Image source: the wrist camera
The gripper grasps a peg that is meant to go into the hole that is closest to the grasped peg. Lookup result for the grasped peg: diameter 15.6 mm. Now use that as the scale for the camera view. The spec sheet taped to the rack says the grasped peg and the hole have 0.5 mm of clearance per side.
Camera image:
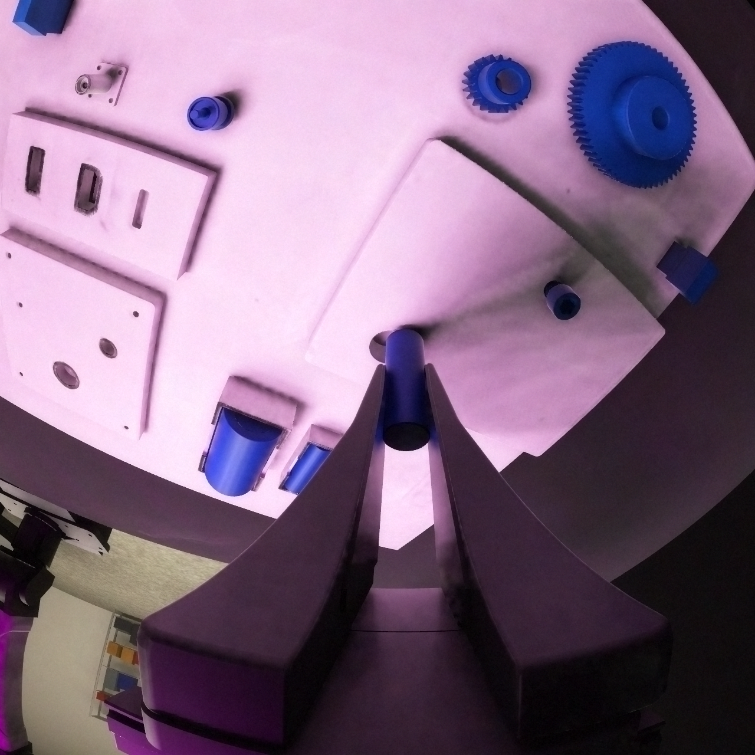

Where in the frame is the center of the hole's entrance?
(389, 347)

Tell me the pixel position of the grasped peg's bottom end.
(404, 343)

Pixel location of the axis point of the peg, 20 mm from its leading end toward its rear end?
(405, 376)

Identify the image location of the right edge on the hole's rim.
(409, 345)

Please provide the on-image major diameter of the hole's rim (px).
40

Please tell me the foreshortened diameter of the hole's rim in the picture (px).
32

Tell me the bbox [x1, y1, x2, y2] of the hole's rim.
[369, 330, 409, 363]

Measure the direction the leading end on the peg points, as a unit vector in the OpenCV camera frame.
[0.04, -0.69, 0.72]

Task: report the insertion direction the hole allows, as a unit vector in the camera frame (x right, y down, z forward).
[-0.01, -0.63, 0.78]

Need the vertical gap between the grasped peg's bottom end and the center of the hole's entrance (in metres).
0.0027

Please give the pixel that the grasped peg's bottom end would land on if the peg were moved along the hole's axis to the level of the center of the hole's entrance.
(404, 339)

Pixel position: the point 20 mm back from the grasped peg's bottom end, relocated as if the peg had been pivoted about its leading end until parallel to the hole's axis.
(408, 373)

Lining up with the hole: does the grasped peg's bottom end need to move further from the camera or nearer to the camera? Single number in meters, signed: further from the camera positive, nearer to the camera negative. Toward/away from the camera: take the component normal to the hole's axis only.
0.0033

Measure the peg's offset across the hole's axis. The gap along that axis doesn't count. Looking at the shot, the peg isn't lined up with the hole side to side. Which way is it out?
Right

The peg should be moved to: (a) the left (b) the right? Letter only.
a

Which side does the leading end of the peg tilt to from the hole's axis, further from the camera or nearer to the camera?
nearer

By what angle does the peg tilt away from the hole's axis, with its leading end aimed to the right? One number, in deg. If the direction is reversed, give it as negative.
3

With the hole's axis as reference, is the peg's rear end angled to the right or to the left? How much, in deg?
3° left

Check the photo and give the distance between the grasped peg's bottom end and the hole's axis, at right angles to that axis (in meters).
0.0074
